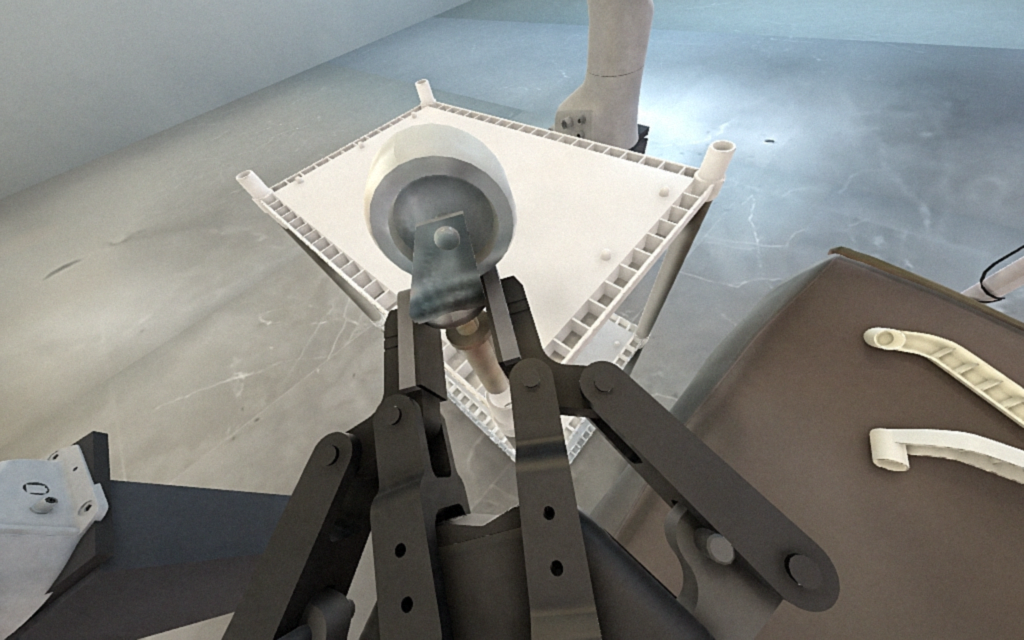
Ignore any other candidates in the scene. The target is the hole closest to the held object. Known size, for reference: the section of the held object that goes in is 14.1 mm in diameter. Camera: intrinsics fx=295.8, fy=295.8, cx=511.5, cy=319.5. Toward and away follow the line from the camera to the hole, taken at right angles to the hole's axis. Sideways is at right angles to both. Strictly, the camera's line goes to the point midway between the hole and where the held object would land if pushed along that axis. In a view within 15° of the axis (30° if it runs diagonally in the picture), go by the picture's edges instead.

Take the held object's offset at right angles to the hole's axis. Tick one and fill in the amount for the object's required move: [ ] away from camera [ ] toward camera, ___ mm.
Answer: Toward camera, 3.8 mm

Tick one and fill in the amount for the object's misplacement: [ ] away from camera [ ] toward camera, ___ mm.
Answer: Away from camera, 3.8 mm

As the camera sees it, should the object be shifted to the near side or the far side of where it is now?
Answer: the near side

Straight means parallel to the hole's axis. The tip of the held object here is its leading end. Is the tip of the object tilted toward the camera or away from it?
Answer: toward
